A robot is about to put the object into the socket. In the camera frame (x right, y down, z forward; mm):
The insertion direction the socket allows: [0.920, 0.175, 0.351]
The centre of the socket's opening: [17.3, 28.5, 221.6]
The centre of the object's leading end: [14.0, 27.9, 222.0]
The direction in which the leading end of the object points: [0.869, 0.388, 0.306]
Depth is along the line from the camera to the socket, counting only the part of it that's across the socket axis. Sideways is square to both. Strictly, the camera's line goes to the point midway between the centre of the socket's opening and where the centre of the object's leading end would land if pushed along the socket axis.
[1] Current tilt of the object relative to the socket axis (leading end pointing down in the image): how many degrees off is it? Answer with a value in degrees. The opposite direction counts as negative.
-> 13

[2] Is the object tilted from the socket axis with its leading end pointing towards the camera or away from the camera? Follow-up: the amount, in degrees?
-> towards, 1°

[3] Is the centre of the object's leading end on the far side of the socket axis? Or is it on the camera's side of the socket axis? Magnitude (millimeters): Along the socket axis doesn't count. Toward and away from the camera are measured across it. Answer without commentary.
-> far side, 1.6 mm
